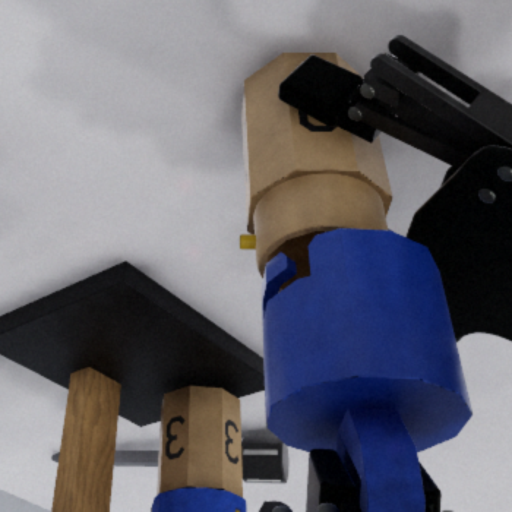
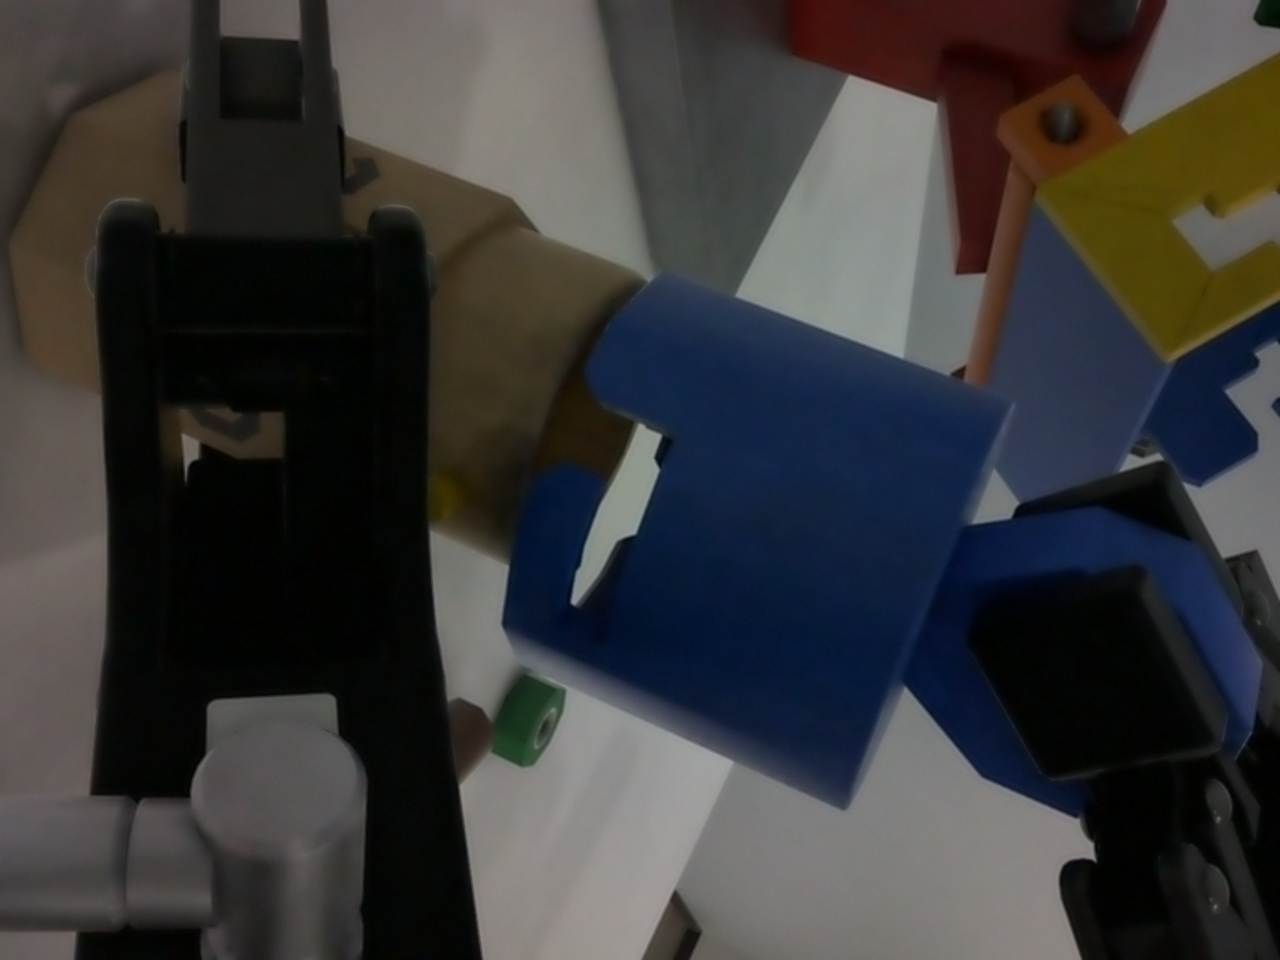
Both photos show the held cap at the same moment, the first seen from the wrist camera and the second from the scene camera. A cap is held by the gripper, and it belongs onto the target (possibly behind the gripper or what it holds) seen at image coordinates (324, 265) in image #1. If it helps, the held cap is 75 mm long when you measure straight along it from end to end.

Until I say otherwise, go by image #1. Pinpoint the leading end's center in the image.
[348, 279]
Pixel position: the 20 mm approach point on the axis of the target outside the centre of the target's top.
[332, 327]
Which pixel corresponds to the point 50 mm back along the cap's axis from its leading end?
[371, 459]
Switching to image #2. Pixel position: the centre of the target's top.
[593, 427]
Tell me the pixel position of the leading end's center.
[603, 467]
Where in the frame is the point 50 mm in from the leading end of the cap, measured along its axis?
[1011, 635]
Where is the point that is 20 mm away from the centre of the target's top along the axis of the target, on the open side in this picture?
[742, 489]
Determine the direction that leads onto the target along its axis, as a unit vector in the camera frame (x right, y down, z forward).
[-0.89, -0.38, 0.25]
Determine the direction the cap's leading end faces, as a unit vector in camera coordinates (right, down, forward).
[-0.90, -0.37, 0.24]
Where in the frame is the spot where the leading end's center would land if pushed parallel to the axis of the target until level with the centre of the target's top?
[569, 453]
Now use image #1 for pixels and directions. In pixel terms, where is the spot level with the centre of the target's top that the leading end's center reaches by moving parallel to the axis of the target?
[346, 266]
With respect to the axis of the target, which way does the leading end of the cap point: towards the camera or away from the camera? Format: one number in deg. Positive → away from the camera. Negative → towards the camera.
0
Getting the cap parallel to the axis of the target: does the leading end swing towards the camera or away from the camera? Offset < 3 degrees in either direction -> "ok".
ok
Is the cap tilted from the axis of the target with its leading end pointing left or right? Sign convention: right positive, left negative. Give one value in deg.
1
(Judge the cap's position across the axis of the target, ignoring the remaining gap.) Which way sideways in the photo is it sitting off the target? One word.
right
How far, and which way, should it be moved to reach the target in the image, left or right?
6.1 mm left
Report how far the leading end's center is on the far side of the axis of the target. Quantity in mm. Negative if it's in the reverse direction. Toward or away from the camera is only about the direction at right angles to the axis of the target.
1.5
